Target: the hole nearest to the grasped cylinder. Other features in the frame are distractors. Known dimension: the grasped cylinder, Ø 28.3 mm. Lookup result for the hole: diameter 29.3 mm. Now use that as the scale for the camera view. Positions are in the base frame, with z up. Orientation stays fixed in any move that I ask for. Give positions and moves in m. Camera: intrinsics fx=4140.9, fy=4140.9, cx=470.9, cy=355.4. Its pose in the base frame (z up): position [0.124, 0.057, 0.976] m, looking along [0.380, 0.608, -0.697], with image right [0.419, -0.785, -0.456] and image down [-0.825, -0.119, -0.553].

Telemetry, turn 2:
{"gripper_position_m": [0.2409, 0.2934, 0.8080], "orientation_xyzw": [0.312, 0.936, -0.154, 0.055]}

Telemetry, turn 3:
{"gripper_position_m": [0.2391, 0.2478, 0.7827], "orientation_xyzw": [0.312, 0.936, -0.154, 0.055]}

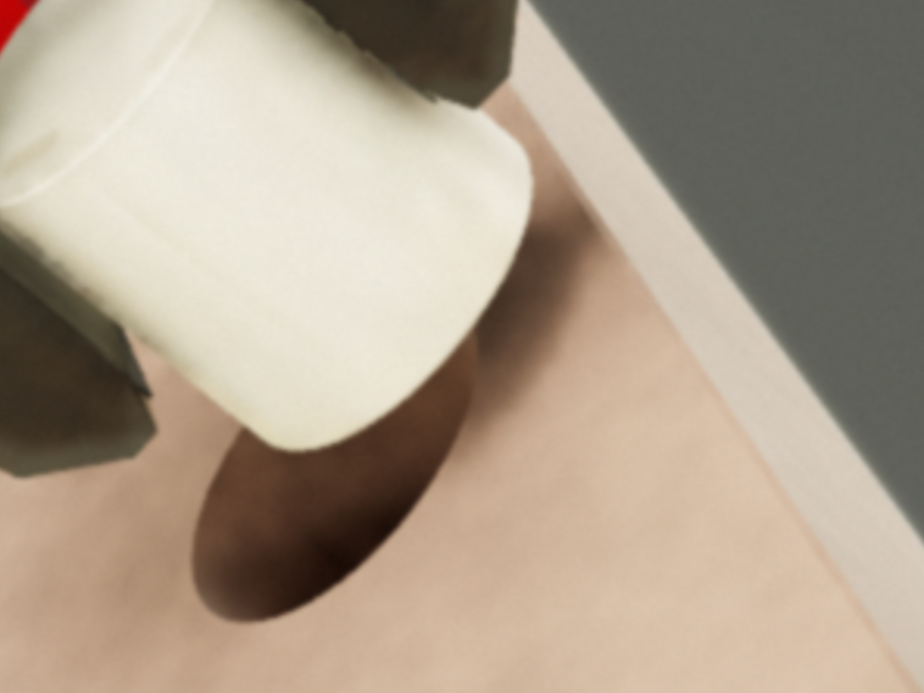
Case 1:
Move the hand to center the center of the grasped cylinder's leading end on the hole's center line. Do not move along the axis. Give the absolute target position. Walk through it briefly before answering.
Now at [0.2391, 0.2478, 0.7827]
Move by [-0.0091, 0.0088, -0.0028]
x: 0.2391 - 0.0091 = 0.2300
y: 0.2478 + 0.0088 = 0.2566
z: 0.7827 - 0.0028 = 0.7799
Final answer: [0.2300, 0.2566, 0.7799]
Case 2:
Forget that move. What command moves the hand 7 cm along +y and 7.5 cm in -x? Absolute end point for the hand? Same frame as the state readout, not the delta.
[0.1641, 0.3178, 0.7827]
